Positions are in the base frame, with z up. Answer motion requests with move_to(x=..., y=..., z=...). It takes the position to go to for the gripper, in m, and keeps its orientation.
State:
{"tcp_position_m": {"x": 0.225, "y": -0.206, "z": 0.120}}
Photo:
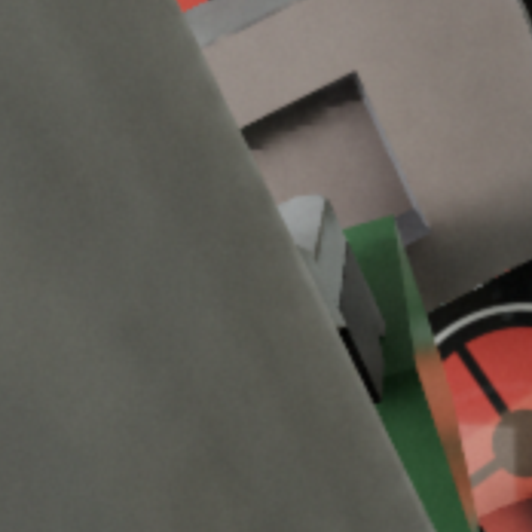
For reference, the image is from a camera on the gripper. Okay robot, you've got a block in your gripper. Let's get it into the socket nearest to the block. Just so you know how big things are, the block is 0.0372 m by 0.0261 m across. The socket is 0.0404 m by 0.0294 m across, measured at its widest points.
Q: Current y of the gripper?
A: -0.206
